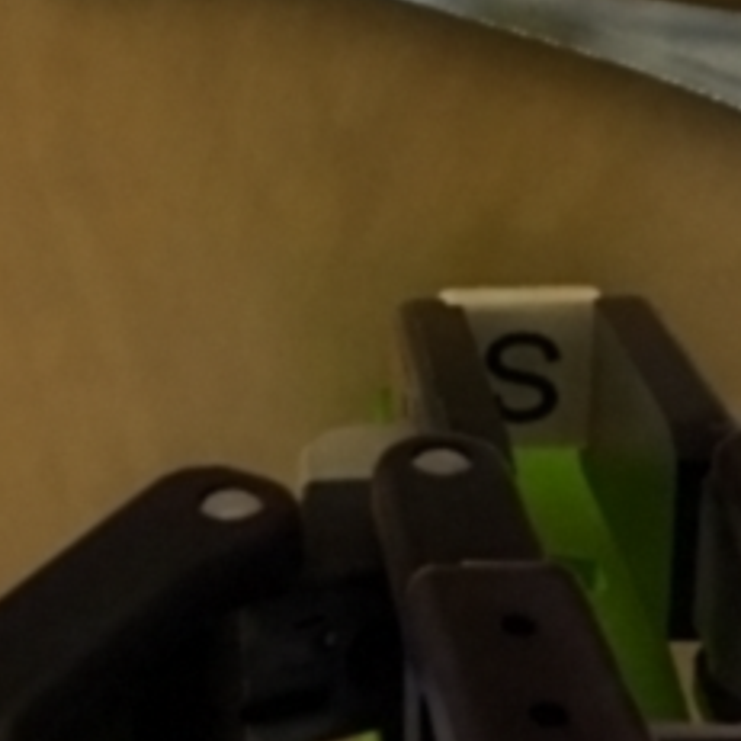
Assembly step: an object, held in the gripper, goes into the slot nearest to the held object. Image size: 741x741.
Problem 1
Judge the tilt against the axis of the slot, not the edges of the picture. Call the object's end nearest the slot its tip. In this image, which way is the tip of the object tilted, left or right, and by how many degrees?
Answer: Right, 5 degrees
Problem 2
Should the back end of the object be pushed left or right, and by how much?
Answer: Right, 5°
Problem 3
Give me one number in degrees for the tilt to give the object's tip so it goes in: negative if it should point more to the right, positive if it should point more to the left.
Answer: +5°
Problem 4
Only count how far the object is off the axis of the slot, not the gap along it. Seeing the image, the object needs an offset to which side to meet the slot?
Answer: The right
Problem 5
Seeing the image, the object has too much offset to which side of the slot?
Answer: The left
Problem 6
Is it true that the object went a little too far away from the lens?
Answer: Yes
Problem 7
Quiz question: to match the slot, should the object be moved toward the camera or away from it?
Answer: Toward it
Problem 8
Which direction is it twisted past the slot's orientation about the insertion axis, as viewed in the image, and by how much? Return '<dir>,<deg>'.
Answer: counterclockwise,6
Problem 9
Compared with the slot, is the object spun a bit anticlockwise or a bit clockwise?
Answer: anticlockwise
